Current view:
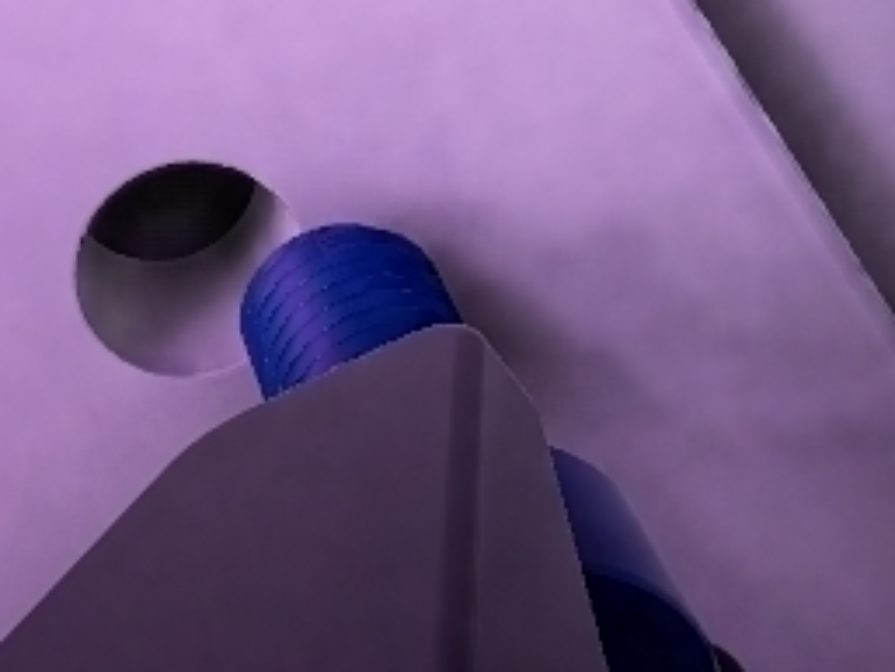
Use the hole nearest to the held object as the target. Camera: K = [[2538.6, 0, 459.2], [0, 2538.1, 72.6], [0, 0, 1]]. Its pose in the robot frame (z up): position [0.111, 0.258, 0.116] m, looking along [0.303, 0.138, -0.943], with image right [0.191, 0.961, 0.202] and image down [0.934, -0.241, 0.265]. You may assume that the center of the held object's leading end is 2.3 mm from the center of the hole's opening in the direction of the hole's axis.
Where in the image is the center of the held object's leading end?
[341, 308]
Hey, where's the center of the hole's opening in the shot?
[191, 271]
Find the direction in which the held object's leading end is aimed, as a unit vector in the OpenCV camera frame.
[-0.25, -0.38, 0.89]
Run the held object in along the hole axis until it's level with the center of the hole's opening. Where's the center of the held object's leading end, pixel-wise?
[332, 288]
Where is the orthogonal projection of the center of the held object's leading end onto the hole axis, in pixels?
[197, 291]
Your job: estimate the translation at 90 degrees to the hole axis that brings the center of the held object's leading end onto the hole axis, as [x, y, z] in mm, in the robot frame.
[-2.2, -5.3, 0.0]
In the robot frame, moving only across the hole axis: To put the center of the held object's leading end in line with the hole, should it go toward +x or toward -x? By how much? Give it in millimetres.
2.2 mm -x
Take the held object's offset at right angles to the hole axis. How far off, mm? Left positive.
-5.0 mm
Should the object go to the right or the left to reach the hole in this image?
The left
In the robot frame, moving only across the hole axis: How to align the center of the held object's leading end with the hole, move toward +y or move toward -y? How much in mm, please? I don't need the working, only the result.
5.3 mm -y
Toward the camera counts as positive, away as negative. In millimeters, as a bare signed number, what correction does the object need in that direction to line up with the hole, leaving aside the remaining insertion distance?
2.8
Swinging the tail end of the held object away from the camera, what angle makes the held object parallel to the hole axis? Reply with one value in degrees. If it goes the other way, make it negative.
-7
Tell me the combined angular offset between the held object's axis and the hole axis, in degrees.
8
